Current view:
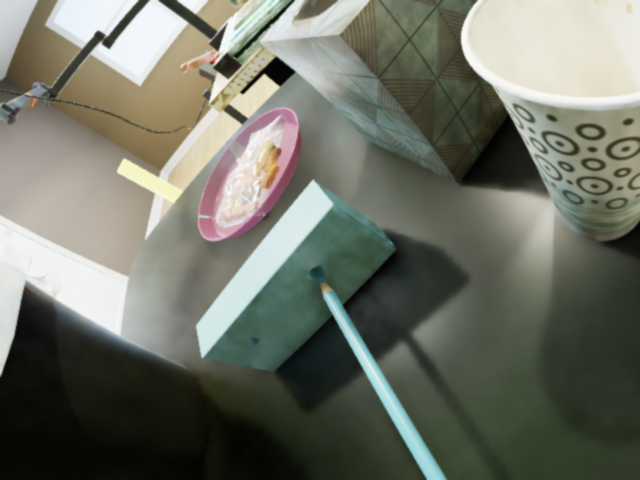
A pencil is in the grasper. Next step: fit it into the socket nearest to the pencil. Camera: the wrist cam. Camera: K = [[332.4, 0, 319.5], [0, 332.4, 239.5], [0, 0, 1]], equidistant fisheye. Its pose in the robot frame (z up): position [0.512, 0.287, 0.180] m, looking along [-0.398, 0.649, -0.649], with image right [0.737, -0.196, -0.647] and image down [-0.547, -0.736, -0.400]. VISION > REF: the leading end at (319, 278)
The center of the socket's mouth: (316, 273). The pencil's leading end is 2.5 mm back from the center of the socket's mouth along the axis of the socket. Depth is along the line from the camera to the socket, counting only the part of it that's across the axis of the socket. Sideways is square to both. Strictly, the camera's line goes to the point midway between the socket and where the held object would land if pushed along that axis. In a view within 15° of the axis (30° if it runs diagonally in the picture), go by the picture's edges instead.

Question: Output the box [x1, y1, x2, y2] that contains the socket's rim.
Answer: [308, 266, 325, 280]
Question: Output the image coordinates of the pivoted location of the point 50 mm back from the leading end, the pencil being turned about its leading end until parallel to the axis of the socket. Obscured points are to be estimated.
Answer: (356, 342)
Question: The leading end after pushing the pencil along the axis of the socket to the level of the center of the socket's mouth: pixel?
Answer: (318, 275)
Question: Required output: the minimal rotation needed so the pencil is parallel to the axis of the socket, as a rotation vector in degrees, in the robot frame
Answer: [0, 0, 0]
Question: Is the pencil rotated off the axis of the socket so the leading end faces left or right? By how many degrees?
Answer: 0 degrees
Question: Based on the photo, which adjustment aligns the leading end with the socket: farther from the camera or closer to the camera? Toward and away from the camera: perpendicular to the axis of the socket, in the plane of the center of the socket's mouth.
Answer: closer
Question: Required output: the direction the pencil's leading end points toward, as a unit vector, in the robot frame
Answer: [-0.25, 0.97, 0.00]
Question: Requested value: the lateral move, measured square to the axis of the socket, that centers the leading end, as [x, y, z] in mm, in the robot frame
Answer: [1.1, 0.3, 2.5]
